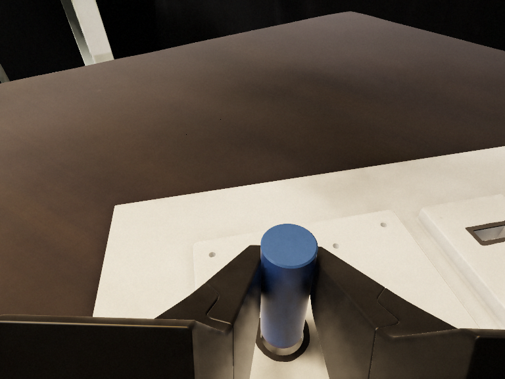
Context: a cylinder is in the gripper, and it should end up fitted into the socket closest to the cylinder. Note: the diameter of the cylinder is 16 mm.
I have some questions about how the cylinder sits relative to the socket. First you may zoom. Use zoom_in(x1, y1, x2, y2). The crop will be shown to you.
zoom_in(210, 189, 400, 379)
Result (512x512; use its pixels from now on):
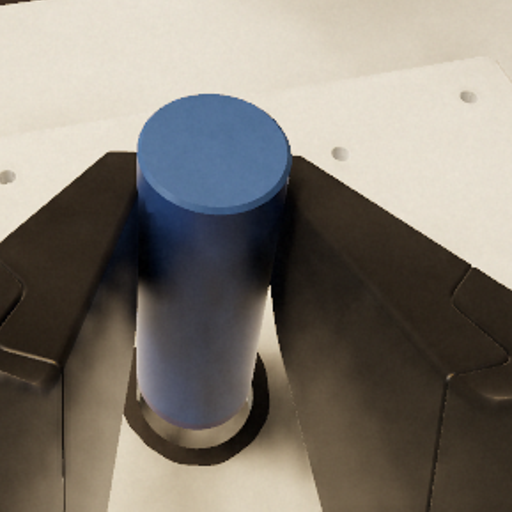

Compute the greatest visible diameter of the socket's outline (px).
119 px

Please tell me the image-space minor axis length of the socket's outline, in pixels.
112 px

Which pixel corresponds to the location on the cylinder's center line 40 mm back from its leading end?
(209, 200)

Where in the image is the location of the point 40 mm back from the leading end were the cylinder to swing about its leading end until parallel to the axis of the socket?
(199, 200)

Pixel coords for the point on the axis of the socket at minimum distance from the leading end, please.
(195, 362)

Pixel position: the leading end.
(193, 373)

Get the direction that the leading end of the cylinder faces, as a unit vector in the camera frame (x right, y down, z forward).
[0.02, 0.76, 0.66]

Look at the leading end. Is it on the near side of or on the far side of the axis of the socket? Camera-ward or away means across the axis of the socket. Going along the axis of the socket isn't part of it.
Near side

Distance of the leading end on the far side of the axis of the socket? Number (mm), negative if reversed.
-1.6

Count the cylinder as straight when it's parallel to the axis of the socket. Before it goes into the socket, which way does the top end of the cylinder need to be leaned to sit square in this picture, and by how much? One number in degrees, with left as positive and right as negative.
2°

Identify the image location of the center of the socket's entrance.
(194, 388)
